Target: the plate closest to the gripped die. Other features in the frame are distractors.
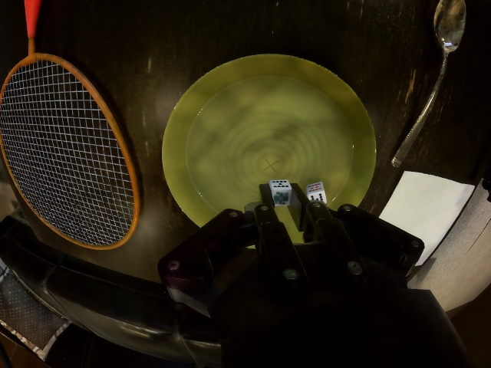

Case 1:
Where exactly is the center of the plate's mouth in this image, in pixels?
[271, 172]
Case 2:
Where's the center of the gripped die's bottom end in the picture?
[277, 187]
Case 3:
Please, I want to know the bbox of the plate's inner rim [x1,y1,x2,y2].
[166, 59, 371, 245]
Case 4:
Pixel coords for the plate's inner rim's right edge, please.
[371, 162]
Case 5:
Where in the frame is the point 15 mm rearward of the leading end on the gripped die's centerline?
[280, 198]
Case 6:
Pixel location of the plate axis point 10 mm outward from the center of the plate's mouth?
[271, 178]
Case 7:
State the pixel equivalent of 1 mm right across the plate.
1.2
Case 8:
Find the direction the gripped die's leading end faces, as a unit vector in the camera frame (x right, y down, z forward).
[-0.03, -0.50, 0.86]
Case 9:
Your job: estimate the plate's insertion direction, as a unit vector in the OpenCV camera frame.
[0.06, -0.53, 0.84]
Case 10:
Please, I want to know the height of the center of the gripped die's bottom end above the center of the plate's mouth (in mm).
9.4 mm
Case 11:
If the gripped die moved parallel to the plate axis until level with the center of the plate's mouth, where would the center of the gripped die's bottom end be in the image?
[276, 181]
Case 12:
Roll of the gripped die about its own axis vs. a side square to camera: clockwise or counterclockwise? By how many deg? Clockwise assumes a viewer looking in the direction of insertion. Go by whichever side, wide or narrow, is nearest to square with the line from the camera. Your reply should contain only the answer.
Clockwise, 19.7 degrees
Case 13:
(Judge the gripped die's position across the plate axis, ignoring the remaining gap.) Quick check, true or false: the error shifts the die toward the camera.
False
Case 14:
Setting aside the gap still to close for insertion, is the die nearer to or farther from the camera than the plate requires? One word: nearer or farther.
farther
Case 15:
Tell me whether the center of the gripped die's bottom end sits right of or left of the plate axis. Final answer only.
Right
